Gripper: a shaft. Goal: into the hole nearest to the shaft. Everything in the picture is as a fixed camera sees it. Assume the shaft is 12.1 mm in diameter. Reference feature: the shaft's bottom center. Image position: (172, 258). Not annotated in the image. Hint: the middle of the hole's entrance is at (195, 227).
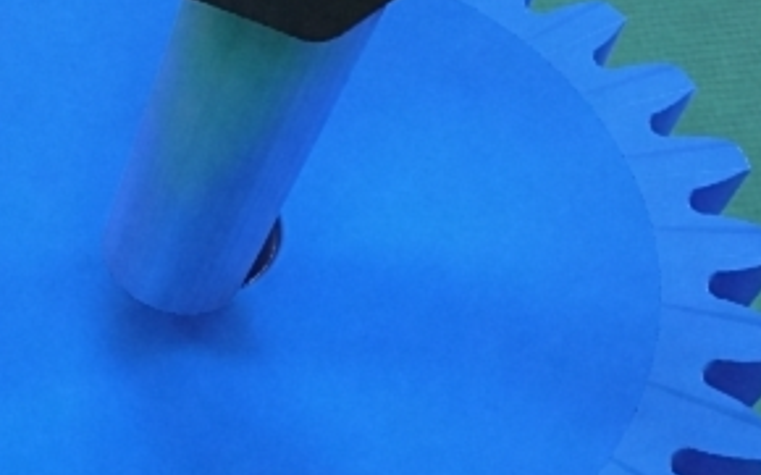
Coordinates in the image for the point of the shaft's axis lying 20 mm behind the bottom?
(256, 61)

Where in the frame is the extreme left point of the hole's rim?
(116, 222)

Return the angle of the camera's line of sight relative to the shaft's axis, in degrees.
44°

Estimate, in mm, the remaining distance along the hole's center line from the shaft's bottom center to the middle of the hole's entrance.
4 mm

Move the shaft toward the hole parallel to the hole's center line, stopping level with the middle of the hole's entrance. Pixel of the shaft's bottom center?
(169, 290)

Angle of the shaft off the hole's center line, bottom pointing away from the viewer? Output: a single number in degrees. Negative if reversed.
-3

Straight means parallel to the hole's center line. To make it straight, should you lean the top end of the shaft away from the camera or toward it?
toward

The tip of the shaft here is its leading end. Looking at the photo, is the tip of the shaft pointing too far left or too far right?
It's pointing too far left.

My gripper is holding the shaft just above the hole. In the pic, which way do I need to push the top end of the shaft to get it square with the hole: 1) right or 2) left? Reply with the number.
2

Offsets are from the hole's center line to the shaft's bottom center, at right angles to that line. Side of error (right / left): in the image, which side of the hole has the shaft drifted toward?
Left

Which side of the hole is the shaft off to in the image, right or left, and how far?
Left, 2 mm

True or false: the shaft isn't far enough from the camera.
True

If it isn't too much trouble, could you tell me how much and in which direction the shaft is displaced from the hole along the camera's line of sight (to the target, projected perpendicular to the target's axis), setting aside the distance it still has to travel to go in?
7 mm toward the camera

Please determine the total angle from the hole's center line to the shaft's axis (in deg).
13°

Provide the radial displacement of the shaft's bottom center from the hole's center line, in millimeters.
7 mm
